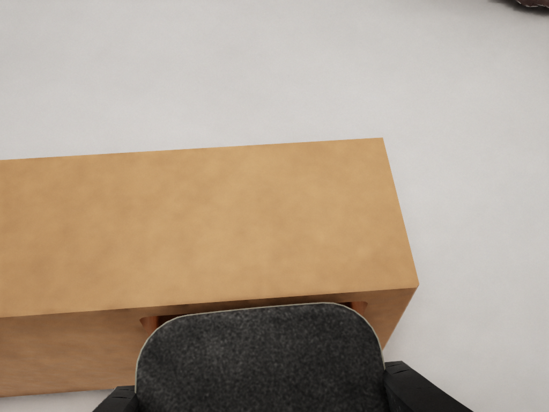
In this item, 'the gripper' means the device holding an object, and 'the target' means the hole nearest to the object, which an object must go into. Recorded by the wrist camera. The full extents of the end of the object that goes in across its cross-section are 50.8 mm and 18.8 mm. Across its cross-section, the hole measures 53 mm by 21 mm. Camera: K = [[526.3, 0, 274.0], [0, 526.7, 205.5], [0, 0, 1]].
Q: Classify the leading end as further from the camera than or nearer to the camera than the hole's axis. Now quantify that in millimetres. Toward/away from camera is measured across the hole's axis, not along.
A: Nearer, 9.1 mm
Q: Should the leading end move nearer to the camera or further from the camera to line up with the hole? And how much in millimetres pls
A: Further, 9.1 mm
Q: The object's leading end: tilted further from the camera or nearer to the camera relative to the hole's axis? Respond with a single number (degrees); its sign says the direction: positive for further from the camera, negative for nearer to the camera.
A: -4
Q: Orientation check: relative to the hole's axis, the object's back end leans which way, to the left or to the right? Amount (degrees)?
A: Right, 1 degree
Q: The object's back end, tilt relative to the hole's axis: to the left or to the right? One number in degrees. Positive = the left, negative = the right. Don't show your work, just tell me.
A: -1
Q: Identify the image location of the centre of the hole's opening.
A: (255, 325)
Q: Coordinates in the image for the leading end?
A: (256, 318)
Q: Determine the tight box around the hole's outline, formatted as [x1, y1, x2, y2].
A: [138, 300, 369, 347]
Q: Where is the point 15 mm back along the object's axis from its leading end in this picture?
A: (261, 386)
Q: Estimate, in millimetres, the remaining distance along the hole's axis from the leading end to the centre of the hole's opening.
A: 1.9 mm
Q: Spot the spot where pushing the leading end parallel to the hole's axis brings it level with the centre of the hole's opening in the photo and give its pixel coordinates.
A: (255, 311)
